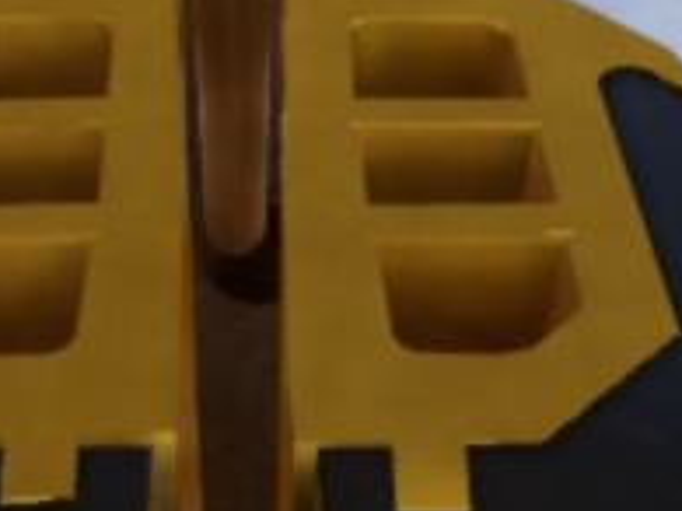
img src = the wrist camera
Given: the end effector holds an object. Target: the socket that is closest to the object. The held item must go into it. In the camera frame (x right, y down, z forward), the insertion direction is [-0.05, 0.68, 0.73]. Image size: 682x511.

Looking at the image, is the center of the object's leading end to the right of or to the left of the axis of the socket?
Left

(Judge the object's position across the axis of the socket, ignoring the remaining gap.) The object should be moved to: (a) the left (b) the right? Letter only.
b

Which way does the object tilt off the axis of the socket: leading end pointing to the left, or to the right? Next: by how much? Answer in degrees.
5° right

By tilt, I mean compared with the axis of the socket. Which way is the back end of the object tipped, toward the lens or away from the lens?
Away from the lens

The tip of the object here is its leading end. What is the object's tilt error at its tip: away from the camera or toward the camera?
The tip is off by 9° toward the camera.

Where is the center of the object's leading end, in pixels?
[235, 243]

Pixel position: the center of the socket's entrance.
[257, 252]

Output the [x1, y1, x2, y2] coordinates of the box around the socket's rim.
[199, 201, 315, 304]

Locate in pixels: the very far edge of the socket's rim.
[263, 201]

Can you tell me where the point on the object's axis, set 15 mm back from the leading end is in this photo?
[234, 119]

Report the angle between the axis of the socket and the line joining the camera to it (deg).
31

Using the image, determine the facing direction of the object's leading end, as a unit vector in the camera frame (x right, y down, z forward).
[0.02, 0.79, 0.61]

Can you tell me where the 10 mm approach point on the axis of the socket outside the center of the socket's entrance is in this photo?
[265, 187]

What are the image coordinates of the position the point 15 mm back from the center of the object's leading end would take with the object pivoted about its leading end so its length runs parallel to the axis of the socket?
[247, 143]

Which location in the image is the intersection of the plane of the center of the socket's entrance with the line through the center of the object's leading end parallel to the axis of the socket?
[234, 254]

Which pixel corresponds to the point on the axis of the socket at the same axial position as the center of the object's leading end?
[258, 241]

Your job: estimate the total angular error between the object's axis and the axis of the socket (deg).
10
